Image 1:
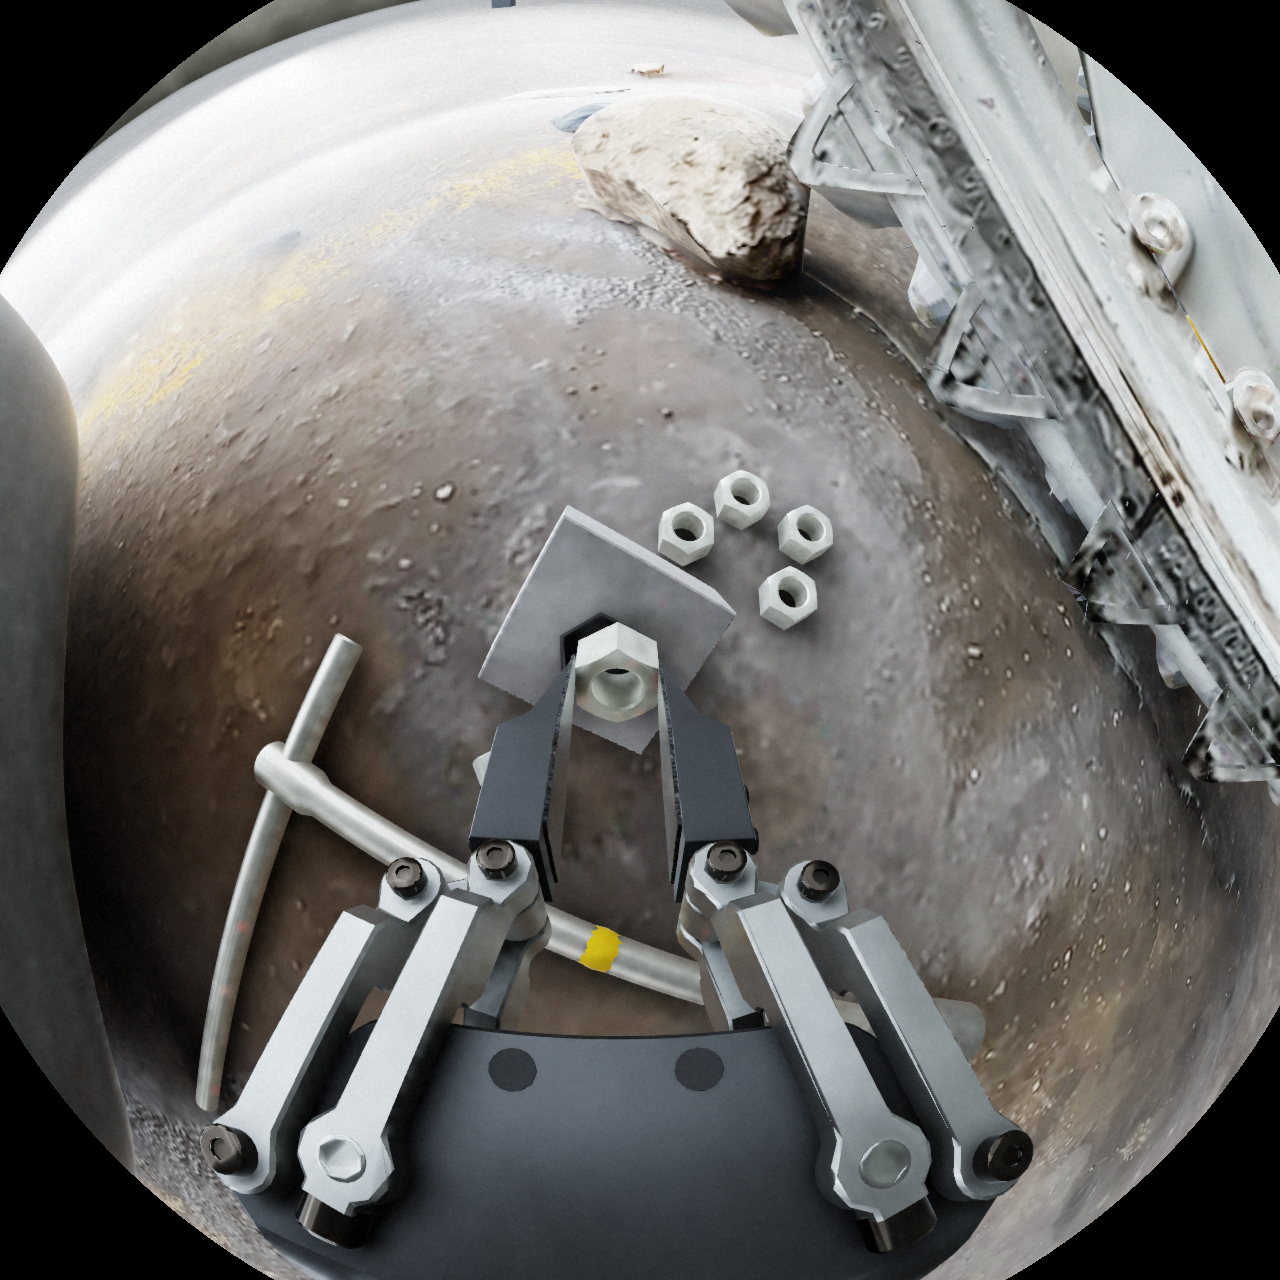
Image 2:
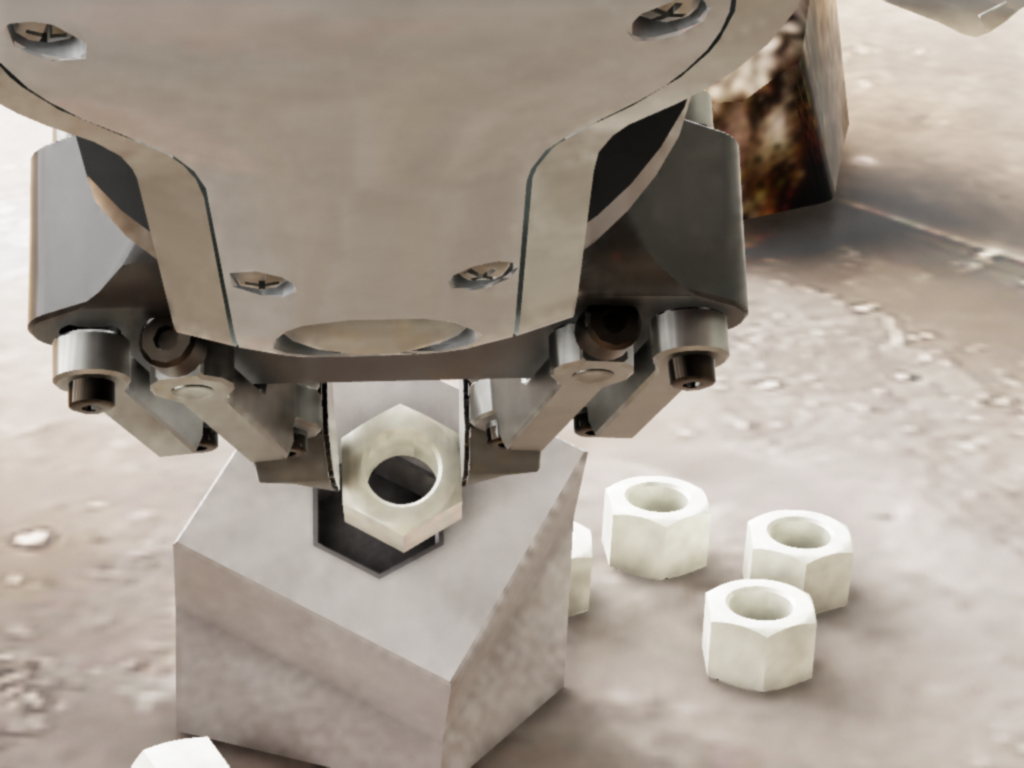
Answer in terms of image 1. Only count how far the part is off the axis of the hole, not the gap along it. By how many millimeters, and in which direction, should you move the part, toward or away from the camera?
1.5 mm away from the camera

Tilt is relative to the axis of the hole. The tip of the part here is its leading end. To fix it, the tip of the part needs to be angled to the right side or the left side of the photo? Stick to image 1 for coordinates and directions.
It needs to be angled to the left side.

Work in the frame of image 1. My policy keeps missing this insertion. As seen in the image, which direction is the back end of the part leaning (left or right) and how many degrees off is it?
Left, 5 degrees

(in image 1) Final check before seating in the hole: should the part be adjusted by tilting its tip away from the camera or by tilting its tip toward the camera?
It should be adjusted by tilting its tip 12° away from the camera.

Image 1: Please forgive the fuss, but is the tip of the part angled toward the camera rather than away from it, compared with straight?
Yes

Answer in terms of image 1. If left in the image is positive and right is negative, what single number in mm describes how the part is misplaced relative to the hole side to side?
-4.2 mm

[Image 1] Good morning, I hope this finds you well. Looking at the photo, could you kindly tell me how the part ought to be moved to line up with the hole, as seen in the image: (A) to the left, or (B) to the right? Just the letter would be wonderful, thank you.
A

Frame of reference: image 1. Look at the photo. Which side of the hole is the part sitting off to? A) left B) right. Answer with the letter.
B
